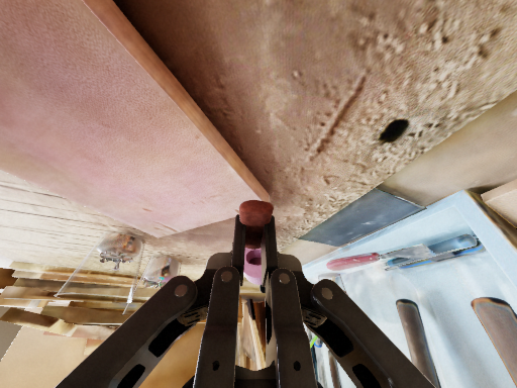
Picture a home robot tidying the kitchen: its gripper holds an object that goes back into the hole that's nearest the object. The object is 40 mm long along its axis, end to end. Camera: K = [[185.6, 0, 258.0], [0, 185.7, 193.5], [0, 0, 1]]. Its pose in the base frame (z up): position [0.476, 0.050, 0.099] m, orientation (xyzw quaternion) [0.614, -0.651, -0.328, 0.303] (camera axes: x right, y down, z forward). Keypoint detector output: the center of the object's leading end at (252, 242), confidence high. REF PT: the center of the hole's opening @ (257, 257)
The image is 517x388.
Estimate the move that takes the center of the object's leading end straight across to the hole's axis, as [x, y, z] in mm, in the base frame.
[0.0, 0.3, -8.2]
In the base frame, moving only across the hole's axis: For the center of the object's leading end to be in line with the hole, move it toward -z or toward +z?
-z
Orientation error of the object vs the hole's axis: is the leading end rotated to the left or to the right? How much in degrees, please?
Left, 10 deg
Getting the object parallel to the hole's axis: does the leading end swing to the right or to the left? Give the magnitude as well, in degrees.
Right, 10 deg
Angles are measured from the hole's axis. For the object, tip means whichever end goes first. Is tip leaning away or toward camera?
toward
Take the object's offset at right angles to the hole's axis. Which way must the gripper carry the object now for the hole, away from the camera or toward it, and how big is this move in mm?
Away from the camera, 8.1 mm.
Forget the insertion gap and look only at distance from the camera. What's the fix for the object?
Move it away from the camera.
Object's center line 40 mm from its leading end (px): (256, 206)
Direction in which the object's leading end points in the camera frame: [-0.08, 0.70, 0.71]
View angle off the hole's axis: 18 deg
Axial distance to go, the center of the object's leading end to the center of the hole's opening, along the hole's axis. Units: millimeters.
Can't tell exactly from this far: probably 52 to 73 mm. A closer look would help.
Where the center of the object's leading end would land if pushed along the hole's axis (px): (257, 265)
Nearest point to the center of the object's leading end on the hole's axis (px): (252, 231)
